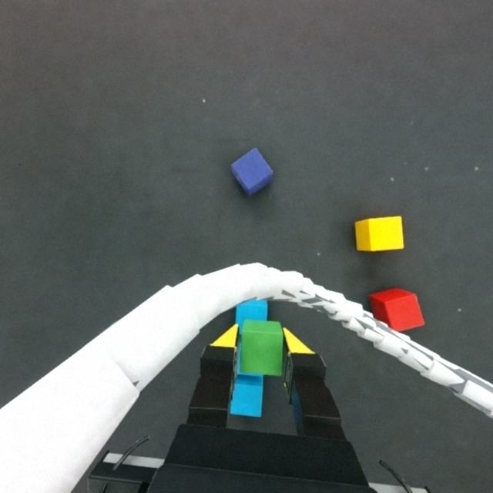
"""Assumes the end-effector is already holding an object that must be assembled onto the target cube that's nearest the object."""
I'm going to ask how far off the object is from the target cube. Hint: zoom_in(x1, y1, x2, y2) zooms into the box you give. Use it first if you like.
zoom_in(210, 280, 310, 380)
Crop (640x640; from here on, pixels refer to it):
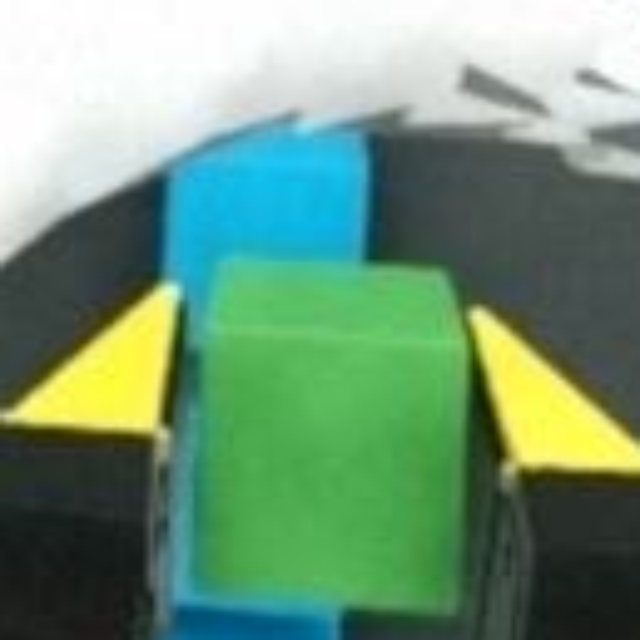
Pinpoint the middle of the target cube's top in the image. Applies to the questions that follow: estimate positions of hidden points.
x=262, y=258
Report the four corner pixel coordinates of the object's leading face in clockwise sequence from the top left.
x=219, y=254, x=446, y=268, x=437, y=500, x=208, y=483
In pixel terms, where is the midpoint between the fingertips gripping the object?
x=328, y=372
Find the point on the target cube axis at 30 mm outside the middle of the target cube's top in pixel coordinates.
x=253, y=336
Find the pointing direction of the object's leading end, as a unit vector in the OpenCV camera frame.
[0.06, 0.06, 1.00]
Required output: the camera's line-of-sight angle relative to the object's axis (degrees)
19.1 degrees
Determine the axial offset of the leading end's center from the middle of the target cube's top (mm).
26.8 mm
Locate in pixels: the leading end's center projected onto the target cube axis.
x=254, y=327
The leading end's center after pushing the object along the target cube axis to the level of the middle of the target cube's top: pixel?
x=326, y=301
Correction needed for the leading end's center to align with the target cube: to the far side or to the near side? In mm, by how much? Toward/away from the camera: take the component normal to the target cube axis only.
near side, 5.9 mm
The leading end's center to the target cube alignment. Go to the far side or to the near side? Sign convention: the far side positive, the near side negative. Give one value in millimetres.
-5.9
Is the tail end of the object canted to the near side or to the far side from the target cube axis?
near side
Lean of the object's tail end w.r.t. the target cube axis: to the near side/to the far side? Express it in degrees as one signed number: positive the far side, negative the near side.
-3.9
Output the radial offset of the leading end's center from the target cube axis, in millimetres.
11.5 mm
